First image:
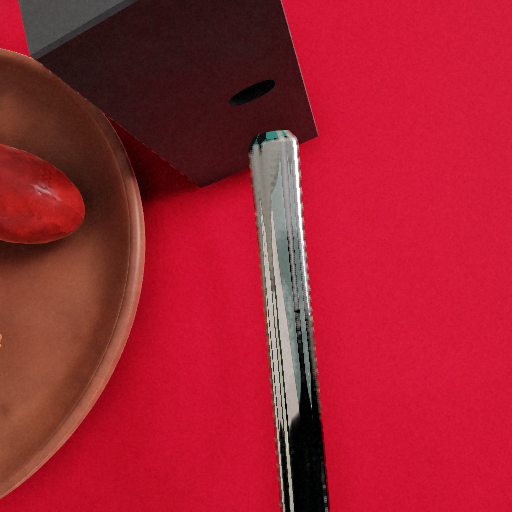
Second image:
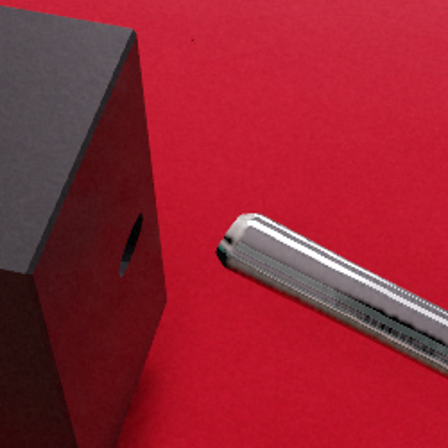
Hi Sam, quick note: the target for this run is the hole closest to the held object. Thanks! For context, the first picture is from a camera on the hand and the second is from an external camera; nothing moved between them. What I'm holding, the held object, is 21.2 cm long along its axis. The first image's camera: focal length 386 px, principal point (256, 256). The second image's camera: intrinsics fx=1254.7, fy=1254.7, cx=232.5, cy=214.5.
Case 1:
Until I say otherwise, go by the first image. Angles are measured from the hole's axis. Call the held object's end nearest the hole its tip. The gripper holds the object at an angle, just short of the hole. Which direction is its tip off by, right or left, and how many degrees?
Right, 15 degrees
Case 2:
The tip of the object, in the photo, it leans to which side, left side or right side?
right
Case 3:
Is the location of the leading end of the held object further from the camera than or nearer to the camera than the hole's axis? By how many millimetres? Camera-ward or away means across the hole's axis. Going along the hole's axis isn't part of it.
6.1 mm nearer
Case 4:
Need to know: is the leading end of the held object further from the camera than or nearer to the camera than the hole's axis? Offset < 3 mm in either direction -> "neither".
nearer
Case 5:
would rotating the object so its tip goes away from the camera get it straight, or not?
yes
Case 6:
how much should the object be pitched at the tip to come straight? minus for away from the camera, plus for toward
-6°
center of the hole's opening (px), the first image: (251, 93)
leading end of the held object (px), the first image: (272, 134)
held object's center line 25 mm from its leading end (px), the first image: (281, 253)
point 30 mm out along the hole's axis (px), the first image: (294, 208)
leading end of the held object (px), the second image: (229, 233)
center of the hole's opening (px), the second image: (131, 244)
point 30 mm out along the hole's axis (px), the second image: (323, 284)
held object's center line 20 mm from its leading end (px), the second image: (348, 296)
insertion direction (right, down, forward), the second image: [-0.97, -0.19, 0.17]
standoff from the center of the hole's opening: 15.2 mm
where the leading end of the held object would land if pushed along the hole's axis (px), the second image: (130, 213)
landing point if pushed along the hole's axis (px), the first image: (249, 75)
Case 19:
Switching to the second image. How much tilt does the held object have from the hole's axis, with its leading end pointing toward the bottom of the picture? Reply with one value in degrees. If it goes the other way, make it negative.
-16
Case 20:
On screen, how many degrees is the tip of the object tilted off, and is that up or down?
16°, up
